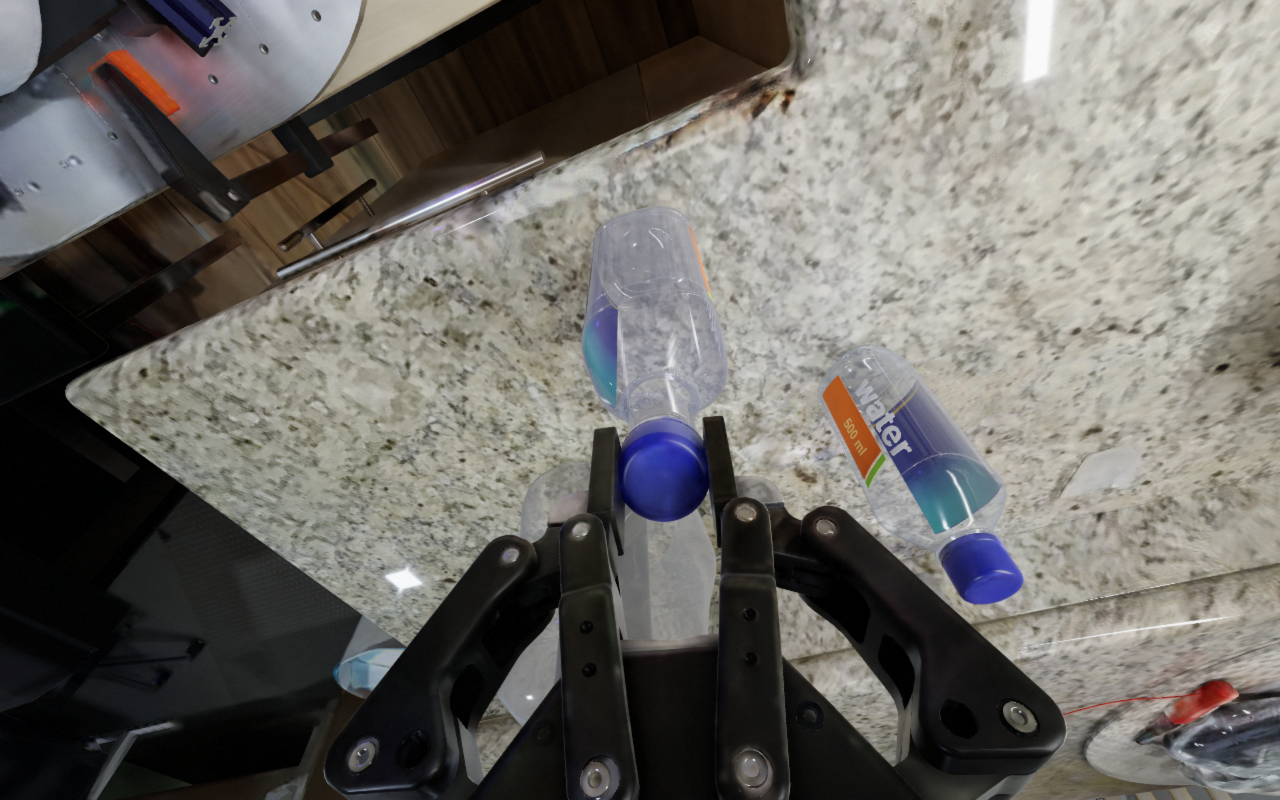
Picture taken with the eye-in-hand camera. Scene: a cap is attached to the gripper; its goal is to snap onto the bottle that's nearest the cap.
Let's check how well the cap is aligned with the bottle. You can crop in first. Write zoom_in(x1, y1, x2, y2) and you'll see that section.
zoom_in(540, 370, 740, 570)
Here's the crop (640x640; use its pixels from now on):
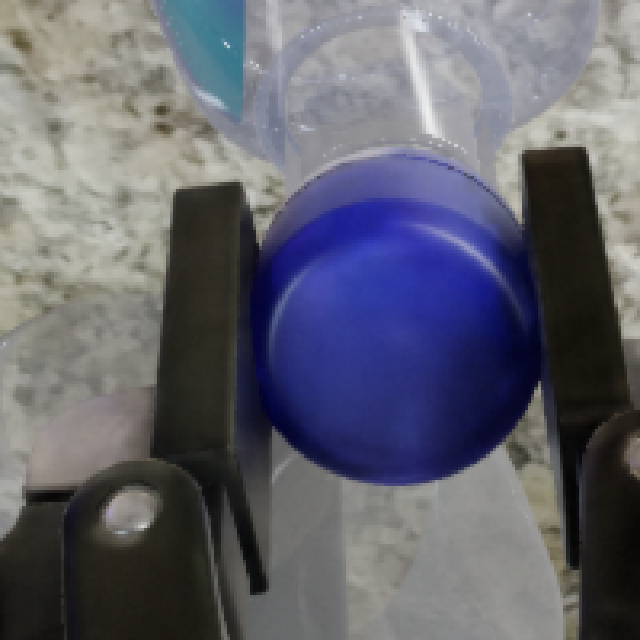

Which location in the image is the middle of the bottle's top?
(393, 214)

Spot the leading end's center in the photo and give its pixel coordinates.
(395, 280)

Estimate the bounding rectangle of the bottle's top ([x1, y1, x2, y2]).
[285, 130, 500, 292]

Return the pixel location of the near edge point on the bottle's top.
(386, 130)

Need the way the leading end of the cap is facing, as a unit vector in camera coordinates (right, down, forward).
[0.05, -0.20, 0.98]

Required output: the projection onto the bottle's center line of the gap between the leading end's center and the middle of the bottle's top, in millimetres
11.4 mm

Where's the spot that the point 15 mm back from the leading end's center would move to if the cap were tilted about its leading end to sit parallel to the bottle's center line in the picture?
(403, 381)

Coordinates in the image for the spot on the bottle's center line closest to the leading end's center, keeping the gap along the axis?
(399, 283)

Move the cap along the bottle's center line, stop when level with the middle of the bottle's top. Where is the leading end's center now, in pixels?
(389, 211)

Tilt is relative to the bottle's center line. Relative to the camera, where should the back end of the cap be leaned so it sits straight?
Away from the camera

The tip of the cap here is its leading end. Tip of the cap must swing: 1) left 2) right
1

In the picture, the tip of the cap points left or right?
right
